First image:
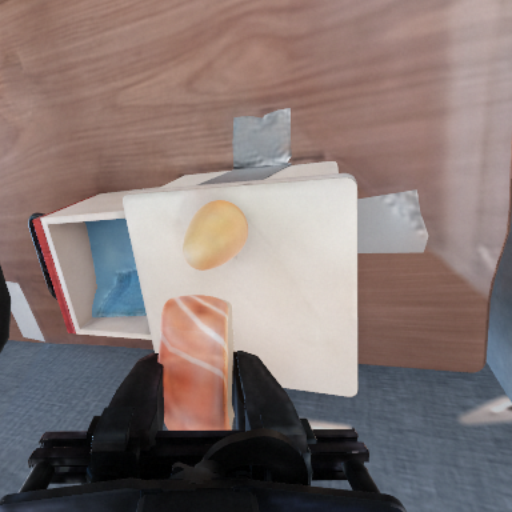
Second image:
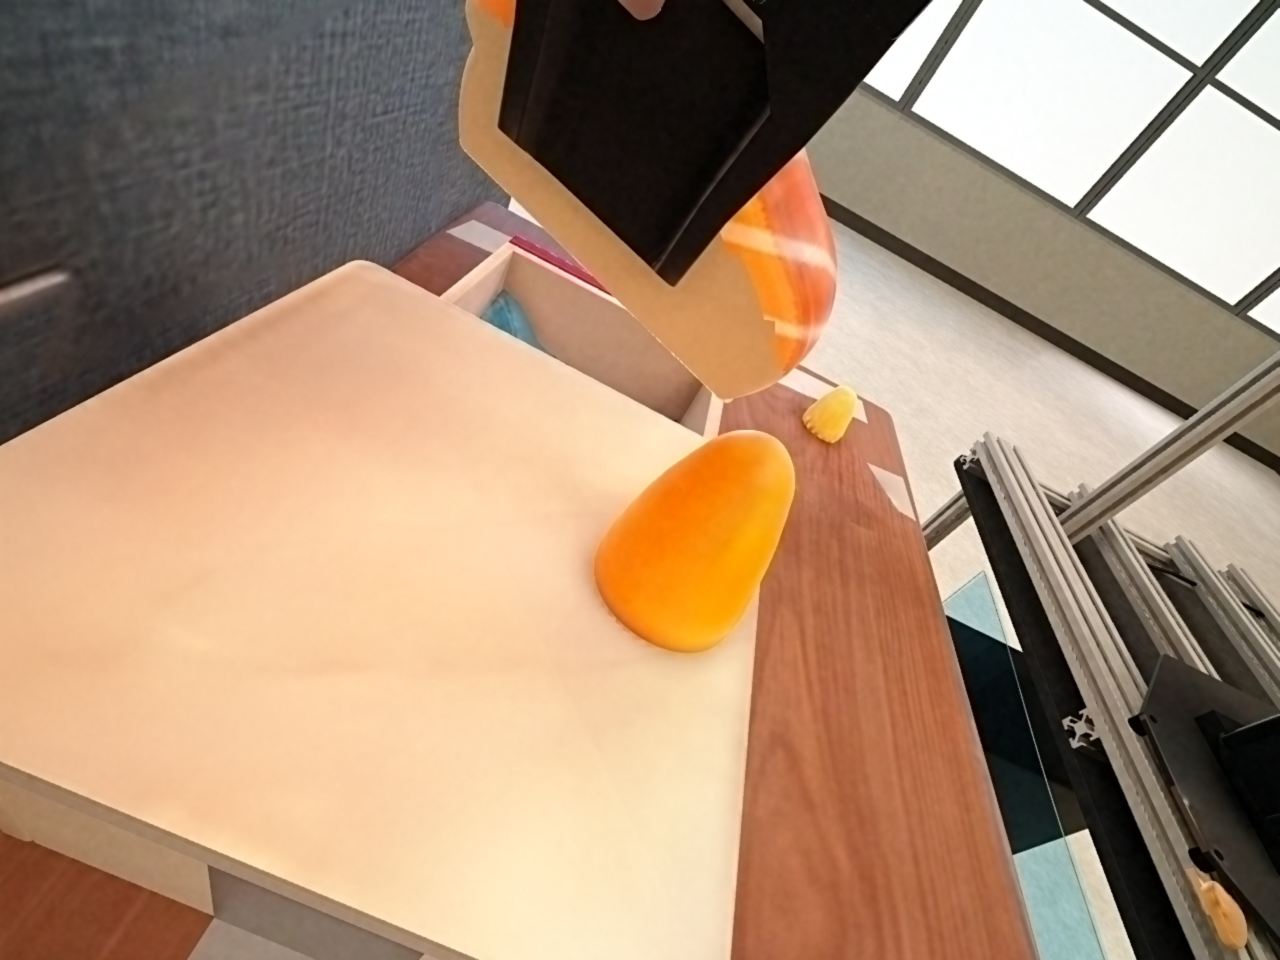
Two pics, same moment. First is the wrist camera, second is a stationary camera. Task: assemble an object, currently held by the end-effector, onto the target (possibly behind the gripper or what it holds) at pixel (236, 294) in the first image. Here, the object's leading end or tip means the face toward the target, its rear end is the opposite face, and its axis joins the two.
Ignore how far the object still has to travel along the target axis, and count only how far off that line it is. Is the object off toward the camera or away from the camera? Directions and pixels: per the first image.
toward the camera
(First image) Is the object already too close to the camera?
Yes
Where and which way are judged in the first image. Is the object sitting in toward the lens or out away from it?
in
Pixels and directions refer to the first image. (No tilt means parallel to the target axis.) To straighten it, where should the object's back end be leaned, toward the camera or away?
It should be leaned away from the camera.
